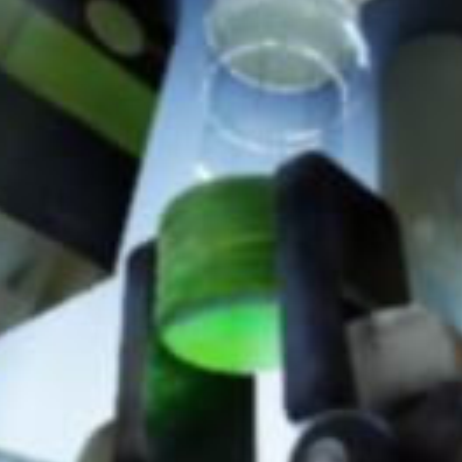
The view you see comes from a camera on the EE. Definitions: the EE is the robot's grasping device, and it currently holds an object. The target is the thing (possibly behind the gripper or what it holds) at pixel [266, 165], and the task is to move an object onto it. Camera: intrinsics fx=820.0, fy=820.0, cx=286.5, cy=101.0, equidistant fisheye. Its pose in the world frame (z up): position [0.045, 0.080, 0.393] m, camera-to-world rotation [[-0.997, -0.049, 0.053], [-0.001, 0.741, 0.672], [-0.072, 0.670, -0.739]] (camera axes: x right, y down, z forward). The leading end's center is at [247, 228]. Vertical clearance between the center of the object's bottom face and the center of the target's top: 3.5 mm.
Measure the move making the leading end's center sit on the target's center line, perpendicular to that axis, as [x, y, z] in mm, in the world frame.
[-2.7, -9.7, 0.0]
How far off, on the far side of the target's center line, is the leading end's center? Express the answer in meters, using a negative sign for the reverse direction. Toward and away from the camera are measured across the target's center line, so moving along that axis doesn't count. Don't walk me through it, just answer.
0.0099
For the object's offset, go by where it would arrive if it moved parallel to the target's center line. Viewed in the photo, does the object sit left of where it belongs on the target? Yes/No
Yes
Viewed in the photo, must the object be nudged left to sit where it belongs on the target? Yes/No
No
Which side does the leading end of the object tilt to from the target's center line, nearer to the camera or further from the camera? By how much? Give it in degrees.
3 degrees nearer
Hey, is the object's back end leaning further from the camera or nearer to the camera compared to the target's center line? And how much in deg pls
3 degrees further
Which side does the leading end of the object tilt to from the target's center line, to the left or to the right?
left
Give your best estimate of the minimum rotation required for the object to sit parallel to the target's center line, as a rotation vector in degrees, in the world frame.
[4, 8, 0]
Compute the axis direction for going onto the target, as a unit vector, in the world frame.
[0.00, 0.00, -1.00]
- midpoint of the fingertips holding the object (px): [259, 228]
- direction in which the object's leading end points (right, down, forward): [-0.06, -0.72, 0.69]
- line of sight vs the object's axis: 55 degrees
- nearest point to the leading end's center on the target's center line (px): [264, 184]
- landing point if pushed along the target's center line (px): [249, 209]
